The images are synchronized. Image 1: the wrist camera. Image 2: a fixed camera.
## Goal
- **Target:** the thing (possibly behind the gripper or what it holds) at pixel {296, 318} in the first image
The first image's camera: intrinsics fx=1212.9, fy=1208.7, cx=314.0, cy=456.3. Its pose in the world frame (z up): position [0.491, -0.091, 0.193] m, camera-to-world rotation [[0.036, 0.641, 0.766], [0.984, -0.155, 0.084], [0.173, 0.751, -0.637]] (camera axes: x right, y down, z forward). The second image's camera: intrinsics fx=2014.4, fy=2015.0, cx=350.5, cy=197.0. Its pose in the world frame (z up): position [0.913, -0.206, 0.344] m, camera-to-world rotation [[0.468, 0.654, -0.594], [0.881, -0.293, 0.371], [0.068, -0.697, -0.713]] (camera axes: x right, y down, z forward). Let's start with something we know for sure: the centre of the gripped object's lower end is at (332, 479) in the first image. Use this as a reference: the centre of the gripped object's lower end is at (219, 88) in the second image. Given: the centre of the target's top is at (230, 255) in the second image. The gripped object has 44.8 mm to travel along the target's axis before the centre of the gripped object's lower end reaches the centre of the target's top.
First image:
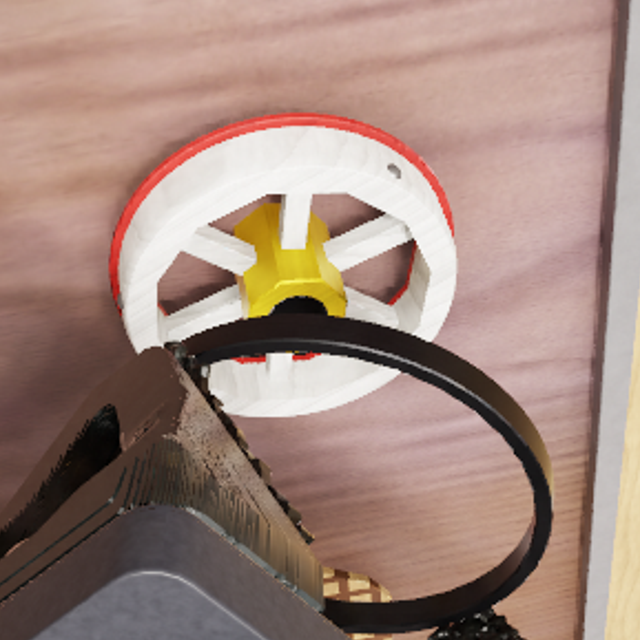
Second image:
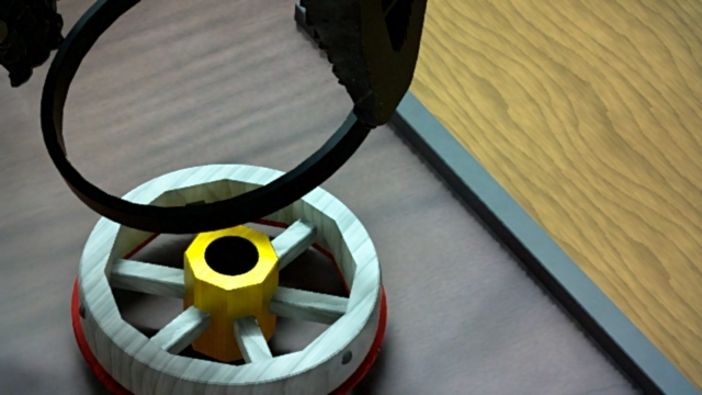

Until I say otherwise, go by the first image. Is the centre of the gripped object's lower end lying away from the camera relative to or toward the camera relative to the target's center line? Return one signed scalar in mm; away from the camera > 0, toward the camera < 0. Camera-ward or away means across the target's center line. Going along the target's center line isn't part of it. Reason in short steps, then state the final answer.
The first image: leading end at (332, 479), target at (296, 318)
The second image: leading end at (219, 88), target at (230, 255)
Let g be the gap along the axis, d the offset away from the first image's camera, and s the offset to the right in the first image
s ≈ -0.6 mm
In the first image it looks 27.1 mm out along the axis: 0.69 g + 0.72 d = 27.1
In the second image it looks 33.4 mm out along the axis: 0.68 g - 0.61 d + 0.41 s = 33.4
Solving: g = 44.8 mm, d = -5.3 mm
=> -5.3
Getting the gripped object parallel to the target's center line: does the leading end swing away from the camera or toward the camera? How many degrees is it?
toward, 5 deg
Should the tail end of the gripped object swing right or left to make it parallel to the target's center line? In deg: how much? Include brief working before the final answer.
Leading end at (332, 479)
10 mm back along its center line: (321, 525)
If it were straight, that would be at (343, 527)
The difference has a component of 20.7 px left
At about 6.27 px/mm, that's 20.7 / 6.27 = 3.3 mm
Its tail end leans asin(3.3 / 10) = 19° that way, so its leading end points right
=> right, 19 deg
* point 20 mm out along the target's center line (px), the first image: (314, 393)
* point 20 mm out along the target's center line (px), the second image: (233, 190)
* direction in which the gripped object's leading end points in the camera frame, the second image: [0.26, 0.59, 0.77]
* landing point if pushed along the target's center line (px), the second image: (214, 240)
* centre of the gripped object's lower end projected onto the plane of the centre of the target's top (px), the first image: (288, 298)
